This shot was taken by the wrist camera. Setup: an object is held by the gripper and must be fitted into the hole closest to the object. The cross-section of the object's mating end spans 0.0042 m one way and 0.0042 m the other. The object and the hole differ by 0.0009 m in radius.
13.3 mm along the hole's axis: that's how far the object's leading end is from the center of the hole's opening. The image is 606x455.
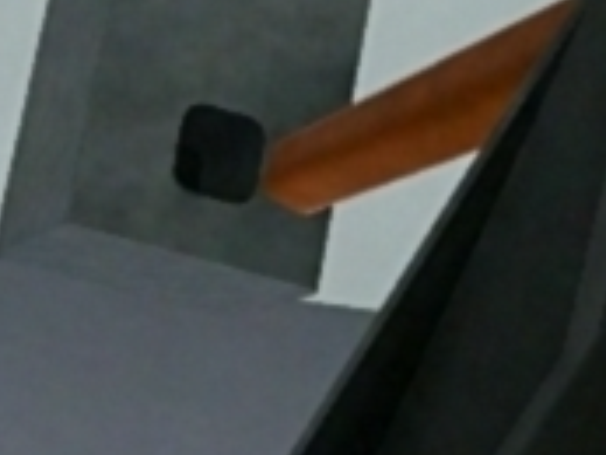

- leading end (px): (292, 177)
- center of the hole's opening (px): (219, 153)
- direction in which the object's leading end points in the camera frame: [-0.44, 0.28, 0.85]
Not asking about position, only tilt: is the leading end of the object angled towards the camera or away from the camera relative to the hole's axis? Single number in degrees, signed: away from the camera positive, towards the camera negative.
-1.0
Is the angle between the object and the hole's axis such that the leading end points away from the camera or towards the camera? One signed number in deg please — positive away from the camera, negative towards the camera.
-1.0
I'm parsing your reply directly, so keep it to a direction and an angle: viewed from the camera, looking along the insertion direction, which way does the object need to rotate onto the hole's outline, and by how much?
counterclockwise 14.1°
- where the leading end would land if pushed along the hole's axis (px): (210, 209)
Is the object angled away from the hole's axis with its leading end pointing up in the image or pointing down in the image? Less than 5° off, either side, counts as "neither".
neither
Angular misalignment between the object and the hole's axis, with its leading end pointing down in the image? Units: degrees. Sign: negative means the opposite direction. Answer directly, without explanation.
+0.9
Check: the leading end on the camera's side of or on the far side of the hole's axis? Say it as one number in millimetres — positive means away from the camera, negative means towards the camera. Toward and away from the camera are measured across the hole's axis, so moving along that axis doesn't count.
-2
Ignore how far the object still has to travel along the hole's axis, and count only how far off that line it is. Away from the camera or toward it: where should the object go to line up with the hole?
Away from it
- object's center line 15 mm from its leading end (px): (401, 130)
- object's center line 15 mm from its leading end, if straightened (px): (399, 135)
